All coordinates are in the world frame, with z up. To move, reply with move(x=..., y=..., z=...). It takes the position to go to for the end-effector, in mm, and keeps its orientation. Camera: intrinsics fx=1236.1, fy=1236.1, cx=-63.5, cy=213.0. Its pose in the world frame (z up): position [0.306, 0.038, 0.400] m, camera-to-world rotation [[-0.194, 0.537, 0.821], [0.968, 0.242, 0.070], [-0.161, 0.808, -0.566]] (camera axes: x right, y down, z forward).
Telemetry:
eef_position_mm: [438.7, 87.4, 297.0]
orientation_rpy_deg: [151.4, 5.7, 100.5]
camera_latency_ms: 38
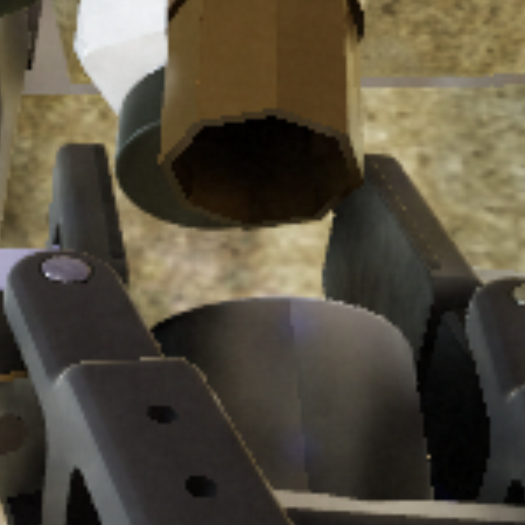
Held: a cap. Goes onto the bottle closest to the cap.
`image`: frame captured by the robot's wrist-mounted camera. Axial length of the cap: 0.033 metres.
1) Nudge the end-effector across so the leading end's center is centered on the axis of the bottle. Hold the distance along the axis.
move(x=442.8, y=88.3, z=297.0)

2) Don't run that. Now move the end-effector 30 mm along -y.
move(x=438.7, y=57.4, z=297.0)

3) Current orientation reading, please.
[151.4, 5.7, 100.5]
